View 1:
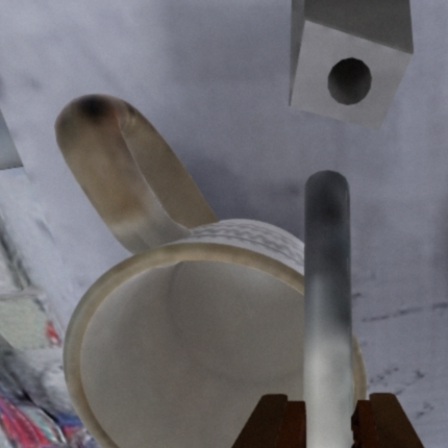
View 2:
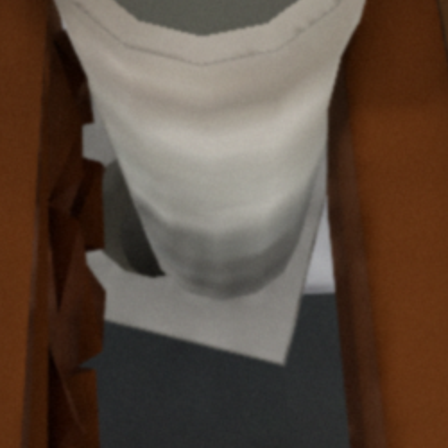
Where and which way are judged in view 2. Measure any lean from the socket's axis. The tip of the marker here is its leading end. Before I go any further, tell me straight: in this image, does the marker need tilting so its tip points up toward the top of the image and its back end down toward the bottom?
Yes

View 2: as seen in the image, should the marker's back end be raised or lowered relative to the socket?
it should be lowered.

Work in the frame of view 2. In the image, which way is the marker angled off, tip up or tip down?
Tip down

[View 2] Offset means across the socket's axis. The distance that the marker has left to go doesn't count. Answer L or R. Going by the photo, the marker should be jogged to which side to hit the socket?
L

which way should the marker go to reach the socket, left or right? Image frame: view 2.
left

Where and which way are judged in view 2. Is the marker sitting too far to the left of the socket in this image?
No

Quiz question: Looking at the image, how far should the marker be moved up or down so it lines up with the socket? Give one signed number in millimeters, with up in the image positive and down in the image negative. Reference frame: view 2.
+3 mm

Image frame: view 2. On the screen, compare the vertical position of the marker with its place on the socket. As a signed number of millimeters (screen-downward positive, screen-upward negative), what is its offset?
+3 mm

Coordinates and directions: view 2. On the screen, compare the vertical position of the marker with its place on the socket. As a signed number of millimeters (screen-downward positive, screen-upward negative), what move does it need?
-3 mm
